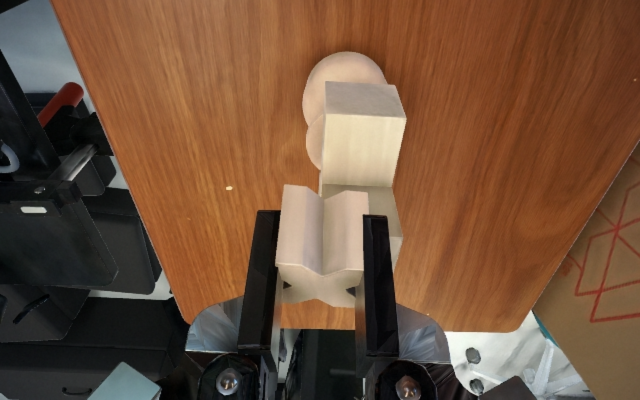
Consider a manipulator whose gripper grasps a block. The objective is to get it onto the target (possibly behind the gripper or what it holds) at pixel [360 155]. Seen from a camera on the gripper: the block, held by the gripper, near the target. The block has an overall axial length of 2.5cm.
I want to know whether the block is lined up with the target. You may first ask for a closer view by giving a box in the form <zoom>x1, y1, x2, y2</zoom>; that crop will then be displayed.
<zoom>180, 0, 490, 310</zoom>
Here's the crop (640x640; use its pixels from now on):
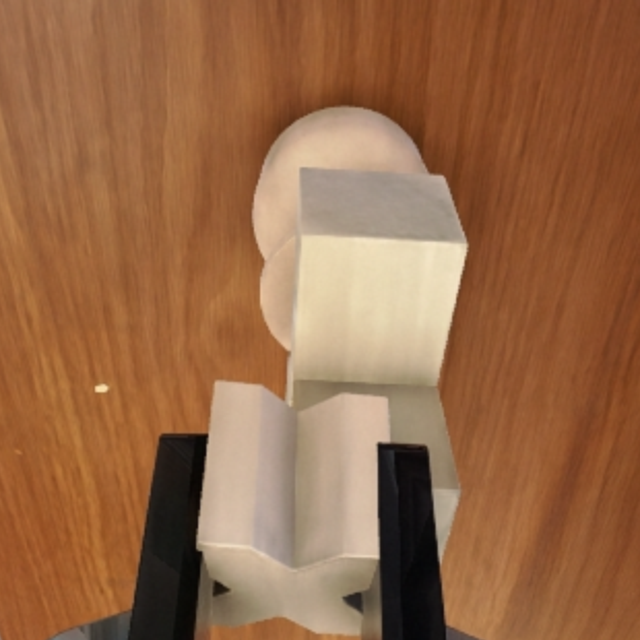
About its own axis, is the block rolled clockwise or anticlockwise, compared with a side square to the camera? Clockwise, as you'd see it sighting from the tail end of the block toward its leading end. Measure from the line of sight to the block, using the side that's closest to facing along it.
clockwise
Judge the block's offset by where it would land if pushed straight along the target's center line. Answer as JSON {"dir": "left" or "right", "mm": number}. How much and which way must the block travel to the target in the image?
{"dir": "right", "mm": 14.2}
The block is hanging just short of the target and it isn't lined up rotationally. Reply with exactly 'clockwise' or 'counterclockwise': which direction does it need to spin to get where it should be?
counterclockwise
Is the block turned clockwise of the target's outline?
Yes.
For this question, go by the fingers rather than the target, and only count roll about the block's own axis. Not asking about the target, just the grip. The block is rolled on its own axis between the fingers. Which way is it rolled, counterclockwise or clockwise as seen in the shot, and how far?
Clockwise, 5°
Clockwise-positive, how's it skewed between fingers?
+5°
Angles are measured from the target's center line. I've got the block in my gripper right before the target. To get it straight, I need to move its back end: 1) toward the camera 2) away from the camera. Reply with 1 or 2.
1
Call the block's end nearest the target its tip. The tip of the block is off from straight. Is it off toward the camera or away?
toward
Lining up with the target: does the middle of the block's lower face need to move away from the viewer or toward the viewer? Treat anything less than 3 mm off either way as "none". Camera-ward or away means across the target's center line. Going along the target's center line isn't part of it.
away
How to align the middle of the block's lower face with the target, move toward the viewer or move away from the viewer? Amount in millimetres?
5.7 mm away
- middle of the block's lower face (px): [291, 438]
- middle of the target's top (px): [373, 321]
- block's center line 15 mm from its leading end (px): [288, 527]
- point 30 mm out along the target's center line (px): [384, 429]
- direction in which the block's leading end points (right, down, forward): [0.03, -0.79, 0.61]
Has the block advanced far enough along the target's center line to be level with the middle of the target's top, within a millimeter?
no
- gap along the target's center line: 37.4 mm
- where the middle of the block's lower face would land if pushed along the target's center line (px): [295, 299]
